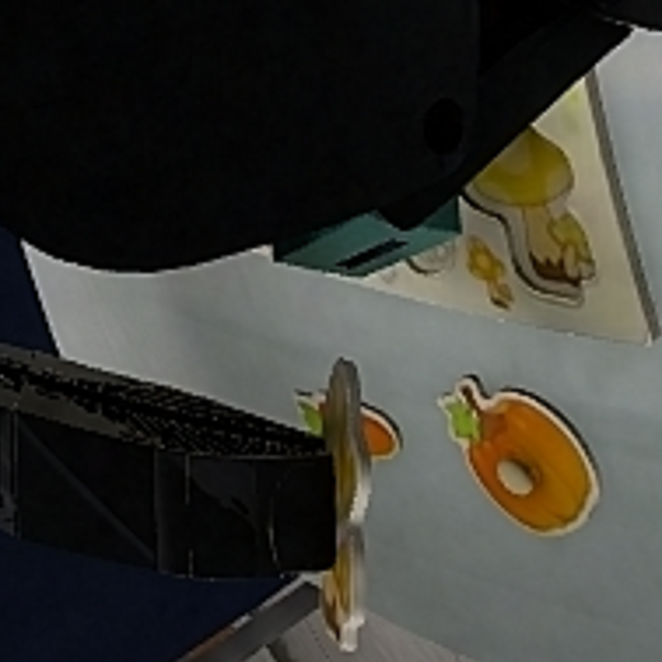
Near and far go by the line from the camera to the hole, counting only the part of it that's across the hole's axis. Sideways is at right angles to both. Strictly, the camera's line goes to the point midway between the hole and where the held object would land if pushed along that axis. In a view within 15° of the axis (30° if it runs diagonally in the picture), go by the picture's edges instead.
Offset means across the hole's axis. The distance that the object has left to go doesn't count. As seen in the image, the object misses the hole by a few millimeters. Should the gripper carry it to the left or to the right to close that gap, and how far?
To the right, 10.1 mm
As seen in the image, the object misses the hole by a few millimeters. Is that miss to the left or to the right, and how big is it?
To the left, 10.1 mm
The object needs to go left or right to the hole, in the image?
Right
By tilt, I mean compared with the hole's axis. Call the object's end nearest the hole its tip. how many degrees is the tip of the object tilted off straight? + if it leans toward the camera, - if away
-12°
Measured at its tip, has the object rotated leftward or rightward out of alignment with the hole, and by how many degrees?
Rightward, 8°
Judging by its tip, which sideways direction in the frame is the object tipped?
Right
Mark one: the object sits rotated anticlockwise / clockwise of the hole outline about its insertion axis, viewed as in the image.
anticlockwise
